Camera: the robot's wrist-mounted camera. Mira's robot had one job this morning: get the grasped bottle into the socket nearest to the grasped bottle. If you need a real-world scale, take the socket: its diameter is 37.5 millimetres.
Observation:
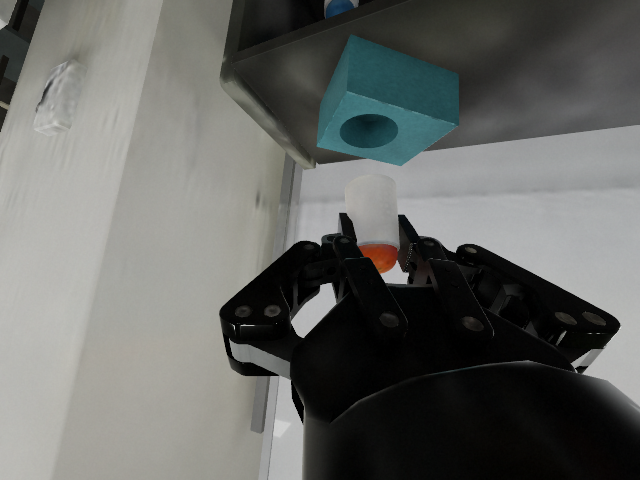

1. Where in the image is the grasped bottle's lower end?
(370, 187)
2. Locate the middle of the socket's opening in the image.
(368, 133)
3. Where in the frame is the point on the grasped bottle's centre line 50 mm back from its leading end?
(374, 258)
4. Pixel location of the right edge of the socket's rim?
(398, 132)
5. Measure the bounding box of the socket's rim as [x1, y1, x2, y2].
[339, 114, 398, 148]
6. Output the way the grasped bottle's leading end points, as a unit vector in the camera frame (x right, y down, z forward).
[0.02, -0.93, 0.36]
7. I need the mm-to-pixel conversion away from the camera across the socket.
0.9
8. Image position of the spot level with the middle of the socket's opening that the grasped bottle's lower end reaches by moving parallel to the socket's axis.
(372, 144)
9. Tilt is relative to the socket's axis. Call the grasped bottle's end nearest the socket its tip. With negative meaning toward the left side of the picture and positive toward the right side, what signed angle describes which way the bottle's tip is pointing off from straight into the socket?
-5.4°
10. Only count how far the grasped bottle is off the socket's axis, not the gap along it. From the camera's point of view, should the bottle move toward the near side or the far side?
Toward the near side.
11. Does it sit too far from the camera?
Yes.
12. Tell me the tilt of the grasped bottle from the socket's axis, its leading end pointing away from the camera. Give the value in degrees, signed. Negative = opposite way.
+10.7
